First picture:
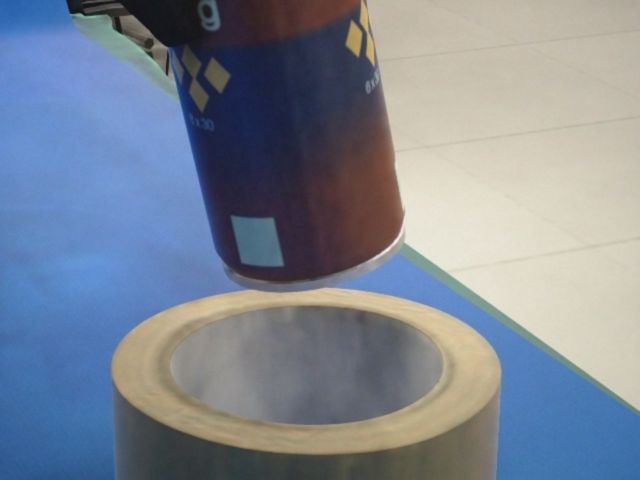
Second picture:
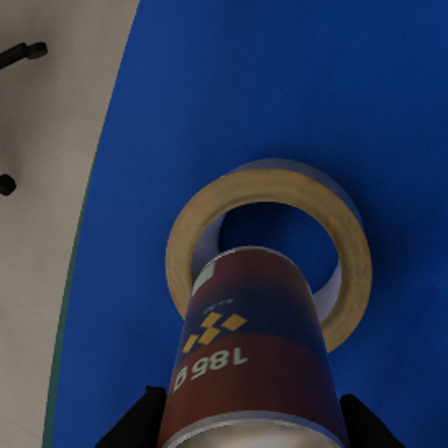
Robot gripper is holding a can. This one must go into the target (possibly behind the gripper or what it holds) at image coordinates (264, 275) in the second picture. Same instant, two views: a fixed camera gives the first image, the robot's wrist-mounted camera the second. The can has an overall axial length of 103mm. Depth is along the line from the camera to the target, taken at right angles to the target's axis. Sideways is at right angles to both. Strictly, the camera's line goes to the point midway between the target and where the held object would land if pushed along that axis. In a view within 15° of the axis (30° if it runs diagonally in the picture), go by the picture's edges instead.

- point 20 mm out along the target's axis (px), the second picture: (257, 289)
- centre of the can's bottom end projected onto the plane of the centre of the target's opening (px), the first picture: (311, 361)
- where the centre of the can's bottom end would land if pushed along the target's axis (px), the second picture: (263, 273)
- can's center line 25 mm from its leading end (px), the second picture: (251, 329)
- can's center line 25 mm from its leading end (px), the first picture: (296, 164)
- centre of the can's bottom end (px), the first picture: (314, 247)
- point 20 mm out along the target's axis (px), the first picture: (310, 294)
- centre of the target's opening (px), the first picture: (309, 361)
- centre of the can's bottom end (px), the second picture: (251, 299)
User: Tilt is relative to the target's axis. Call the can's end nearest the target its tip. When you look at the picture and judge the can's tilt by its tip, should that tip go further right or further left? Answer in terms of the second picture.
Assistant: The tip should go further right.
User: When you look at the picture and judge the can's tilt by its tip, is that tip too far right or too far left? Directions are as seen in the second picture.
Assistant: The tip is too far left.
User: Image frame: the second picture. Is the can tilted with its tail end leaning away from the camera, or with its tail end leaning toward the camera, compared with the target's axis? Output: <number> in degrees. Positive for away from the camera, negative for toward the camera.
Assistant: 1
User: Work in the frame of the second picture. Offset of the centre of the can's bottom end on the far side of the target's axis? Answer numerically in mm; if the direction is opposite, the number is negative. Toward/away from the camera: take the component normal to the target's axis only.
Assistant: -0.5
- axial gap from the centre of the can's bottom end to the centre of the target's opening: 33.9 mm
